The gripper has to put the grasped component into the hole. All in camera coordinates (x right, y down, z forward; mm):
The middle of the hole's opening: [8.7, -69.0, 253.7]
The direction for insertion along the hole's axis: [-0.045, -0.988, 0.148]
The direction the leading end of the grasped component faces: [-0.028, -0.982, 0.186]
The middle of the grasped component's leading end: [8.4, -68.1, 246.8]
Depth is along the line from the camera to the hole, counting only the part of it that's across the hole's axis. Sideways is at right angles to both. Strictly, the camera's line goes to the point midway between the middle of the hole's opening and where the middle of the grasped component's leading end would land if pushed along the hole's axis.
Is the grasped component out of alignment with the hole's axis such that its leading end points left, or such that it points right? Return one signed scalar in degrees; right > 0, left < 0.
1
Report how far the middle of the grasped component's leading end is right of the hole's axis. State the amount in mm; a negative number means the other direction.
0.0
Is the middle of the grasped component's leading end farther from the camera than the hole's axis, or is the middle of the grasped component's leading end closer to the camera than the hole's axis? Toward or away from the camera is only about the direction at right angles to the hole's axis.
Closer
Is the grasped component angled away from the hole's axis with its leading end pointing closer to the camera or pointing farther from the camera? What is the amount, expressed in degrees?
Farther, 2°
